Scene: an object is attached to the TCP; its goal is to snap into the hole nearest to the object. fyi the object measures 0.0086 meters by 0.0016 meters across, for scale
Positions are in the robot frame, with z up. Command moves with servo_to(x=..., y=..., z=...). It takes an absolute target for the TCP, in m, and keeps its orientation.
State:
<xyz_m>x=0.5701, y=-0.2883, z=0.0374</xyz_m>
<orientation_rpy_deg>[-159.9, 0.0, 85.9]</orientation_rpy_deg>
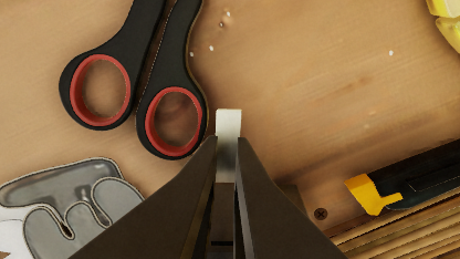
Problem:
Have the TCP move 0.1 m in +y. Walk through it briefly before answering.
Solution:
Now at x=0.5701, y=-0.2883, z=0.0374
Move by x=0.0000, y=0.1000, z=0.0000
x: 0.5701 + 0.0000 = 0.5701
y: -0.2883 + 0.1000 = -0.1883
z: 0.0374 + 0.0000 = 0.0374
So: servo_to(x=0.5701, y=-0.1883, z=0.0374)
